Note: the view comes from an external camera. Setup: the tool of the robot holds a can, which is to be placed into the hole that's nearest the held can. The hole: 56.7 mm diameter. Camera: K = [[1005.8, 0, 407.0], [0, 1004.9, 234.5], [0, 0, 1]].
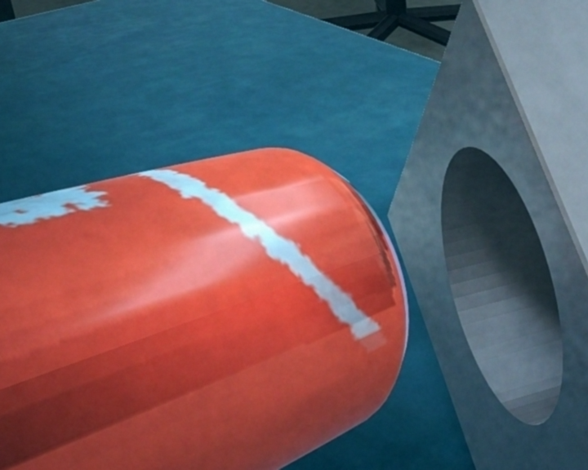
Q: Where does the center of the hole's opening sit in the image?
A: [495, 286]
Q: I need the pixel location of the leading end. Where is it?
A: [320, 282]
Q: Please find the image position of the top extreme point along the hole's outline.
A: [459, 149]
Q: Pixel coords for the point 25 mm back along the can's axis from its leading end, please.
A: [210, 322]
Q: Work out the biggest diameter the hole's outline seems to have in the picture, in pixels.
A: 286 px
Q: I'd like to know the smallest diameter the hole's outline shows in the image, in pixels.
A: 99 px
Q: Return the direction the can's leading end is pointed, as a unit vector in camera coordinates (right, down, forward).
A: [0.71, -0.25, 0.66]
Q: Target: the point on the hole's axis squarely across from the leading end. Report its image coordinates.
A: [330, 328]
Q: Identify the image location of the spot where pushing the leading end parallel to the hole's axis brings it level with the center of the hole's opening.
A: [485, 241]
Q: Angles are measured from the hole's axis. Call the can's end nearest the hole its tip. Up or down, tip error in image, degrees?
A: Up 6°
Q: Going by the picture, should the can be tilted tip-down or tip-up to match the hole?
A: tip-down
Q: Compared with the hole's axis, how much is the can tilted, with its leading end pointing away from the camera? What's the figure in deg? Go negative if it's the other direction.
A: 25
